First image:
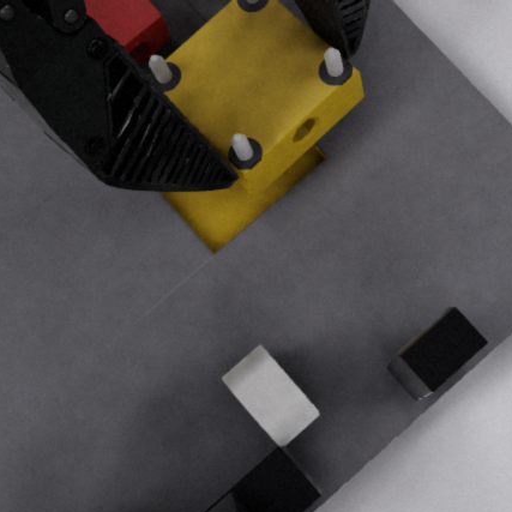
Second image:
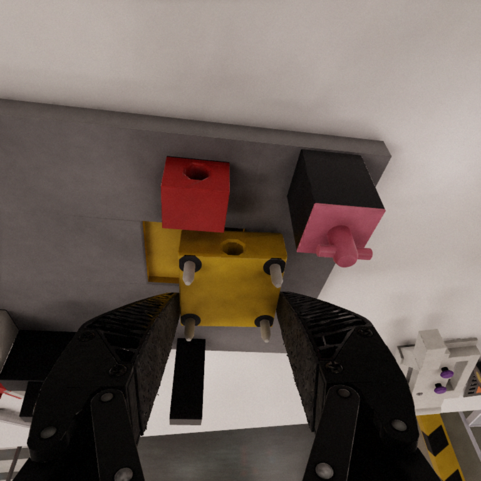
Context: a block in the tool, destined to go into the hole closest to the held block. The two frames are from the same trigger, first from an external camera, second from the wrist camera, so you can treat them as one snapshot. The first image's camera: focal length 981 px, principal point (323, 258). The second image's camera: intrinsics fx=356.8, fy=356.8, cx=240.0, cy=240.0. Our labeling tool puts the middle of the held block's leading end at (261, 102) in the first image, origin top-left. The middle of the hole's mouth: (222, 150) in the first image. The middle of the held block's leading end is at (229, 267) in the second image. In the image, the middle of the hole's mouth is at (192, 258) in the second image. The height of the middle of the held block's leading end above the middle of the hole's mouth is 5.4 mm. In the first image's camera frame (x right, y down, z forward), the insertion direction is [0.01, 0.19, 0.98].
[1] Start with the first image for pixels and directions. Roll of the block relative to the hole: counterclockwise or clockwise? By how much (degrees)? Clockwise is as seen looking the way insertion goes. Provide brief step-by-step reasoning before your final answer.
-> Across its leading end, its midline runs from (207, 152) to (313, 54)
Matched to the hole, that would run from (205, 149) to (316, 56)
So it's rolled about 3° counterclockwise
So: Counterclockwise, 3°
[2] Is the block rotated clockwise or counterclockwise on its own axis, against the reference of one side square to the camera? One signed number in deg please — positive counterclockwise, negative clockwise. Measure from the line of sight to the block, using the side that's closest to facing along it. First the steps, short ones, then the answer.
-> Across its leading end, its midline runs from (207, 152) to (313, 54)
Square to the camera, that would run from (193, 130) to (329, 75)
So it's rolled about 23° counterclockwise
So: 23
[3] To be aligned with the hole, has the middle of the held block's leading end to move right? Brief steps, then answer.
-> Leading end at (261, 102), hole at (222, 150)
Gap along the axis ≈ 5.4 mm
Pushed straight in, it lands at (262, 108)
Its miss has a component of 49.9 px right
Scale that way ≈ 3.17 px/mm
Offset = 49.9 / 3.17 = 15.7 mm
So: No
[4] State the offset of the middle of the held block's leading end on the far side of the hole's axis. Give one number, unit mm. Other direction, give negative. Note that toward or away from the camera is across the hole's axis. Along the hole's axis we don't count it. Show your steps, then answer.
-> The first image: leading end at (261, 102), hole at (222, 150)
The second image: leading end at (229, 267), hole at (192, 258)
Let g be the gap along the axis, d the offset away from the first image's camera, and s the offset to the right in the first image
s ≈ 15.7 mm
In the first image it looks 9.7 mm out along the axis: 0.31 g + 0.95 d - 0.08 s = 9.7
In the second image it looks 2.7 mm out along the axis: 0.77 g - 0.58 d + 0.26 s = 2.7
Solving: g = 5.5 mm, d = 9.7 mm
So: 9.7
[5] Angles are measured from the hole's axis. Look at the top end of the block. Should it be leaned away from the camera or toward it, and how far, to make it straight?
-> Toward the camera, 8 degrees
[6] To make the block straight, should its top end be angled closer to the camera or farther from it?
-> It should be angled closer to the camera.
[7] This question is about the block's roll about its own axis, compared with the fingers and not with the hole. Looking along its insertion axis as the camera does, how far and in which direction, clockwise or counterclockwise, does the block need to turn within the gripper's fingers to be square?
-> It needs to turn 4° counterclockwise in the fingers.
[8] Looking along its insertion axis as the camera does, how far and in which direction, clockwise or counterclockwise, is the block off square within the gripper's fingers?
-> It's 4° clockwise off square in the fingers.
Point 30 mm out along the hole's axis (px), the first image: (210, 119)
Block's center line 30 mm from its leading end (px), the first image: (241, 54)
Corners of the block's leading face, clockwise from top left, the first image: (160, 106), (265, 11), (364, 99), (256, 199)
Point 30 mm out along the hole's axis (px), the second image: (188, 310)
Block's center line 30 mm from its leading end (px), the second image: (230, 314)
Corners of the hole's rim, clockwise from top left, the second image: (140, 221), (246, 229), (234, 288), (146, 283)
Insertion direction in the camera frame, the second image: [-0.03, -0.74, 0.68]
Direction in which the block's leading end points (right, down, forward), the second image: [-0.04, -0.62, 0.79]
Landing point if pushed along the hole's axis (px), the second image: (229, 258)
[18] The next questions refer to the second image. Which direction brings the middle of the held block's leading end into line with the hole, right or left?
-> Left
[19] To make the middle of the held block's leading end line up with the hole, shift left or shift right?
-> Left
